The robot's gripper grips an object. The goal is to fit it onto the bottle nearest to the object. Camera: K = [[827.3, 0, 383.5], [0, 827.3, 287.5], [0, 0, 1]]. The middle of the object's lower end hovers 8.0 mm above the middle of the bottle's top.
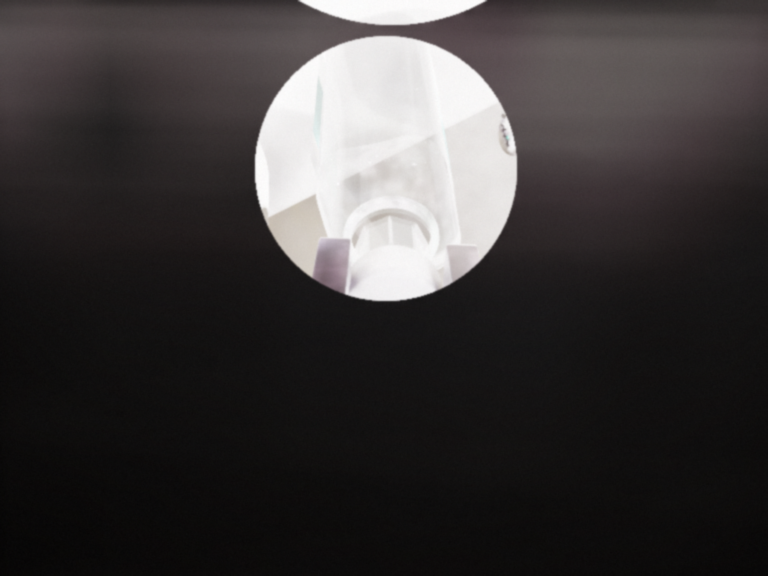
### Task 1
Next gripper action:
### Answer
Swing the object's tail end 19° farther from the camera, pivoting on its leading end. Then slide it straight on.
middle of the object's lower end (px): [393, 292]
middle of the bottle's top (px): [392, 272]
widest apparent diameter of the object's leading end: 99 px
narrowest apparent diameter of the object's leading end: 92 px
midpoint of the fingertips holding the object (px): [394, 277]
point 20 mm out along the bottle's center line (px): [395, 328]
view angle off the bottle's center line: 38°
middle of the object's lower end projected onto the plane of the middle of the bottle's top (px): [391, 270]
